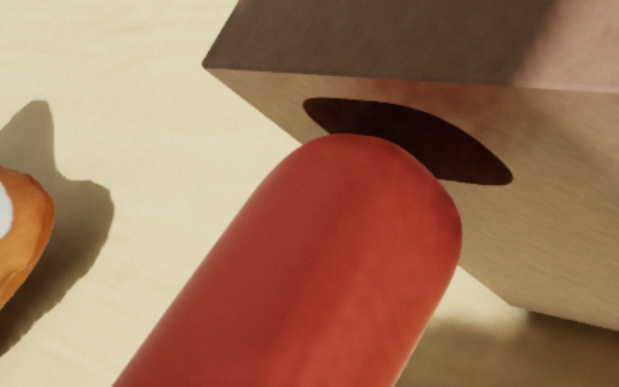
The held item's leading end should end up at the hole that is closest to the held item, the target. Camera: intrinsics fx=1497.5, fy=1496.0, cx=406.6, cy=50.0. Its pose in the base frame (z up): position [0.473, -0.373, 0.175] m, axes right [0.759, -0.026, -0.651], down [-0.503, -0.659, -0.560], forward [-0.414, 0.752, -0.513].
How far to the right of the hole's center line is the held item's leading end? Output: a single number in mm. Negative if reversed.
0.6
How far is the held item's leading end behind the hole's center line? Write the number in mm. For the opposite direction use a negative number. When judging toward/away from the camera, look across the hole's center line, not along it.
-1.9
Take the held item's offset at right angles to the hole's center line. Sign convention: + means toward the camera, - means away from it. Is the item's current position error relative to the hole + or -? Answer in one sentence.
The error is +.
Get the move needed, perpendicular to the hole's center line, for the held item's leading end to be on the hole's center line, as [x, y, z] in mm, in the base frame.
[-1.5, 1.2, -0.6]
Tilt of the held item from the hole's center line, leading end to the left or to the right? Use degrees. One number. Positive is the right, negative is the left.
5
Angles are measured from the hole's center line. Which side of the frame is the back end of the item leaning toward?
Left
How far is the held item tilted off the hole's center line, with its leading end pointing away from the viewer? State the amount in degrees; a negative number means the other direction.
2
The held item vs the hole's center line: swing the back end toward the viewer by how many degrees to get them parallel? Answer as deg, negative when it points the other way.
-2
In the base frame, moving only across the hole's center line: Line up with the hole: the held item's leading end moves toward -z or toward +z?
-z
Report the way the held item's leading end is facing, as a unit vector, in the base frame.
[0.63, 0.77, -0.09]
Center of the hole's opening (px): (403, 141)
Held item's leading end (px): (399, 157)
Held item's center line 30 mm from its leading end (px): (280, 341)
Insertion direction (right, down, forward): [0.45, -0.83, 0.33]
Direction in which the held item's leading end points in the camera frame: [0.52, -0.77, 0.36]
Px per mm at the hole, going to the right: 7.2
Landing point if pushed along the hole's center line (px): (409, 139)
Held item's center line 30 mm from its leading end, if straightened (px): (296, 352)
